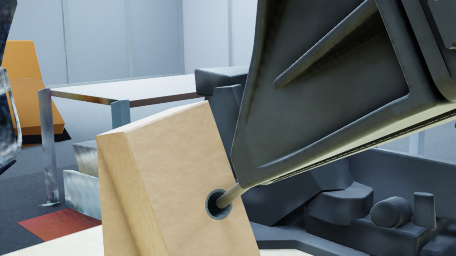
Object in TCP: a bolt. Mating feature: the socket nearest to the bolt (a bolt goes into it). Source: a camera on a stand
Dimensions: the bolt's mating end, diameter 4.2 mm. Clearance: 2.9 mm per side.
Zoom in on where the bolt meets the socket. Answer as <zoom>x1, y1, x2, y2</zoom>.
<zoom>170, 150, 270, 250</zoom>
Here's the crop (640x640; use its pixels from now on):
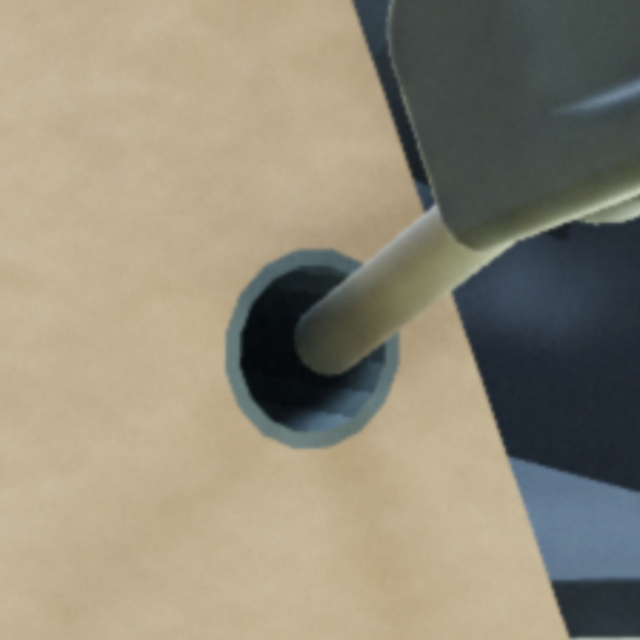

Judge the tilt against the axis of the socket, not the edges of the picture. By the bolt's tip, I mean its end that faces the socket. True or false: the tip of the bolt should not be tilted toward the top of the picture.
False

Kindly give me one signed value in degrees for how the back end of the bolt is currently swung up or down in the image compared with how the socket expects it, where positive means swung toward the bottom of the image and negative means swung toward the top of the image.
-17°

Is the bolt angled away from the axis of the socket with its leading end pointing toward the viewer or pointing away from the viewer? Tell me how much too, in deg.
away, 12°

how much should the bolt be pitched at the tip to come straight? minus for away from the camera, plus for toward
+12°
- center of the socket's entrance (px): (313, 348)
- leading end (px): (321, 345)
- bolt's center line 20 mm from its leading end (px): (436, 253)
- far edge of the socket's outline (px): (385, 359)
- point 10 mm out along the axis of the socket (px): (395, 360)
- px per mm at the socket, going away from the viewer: 14.3
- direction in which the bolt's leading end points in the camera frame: [-0.33, 0.38, 0.86]
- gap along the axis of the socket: 1.1 mm
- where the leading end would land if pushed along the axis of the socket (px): (313, 344)
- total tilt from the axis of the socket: 21°
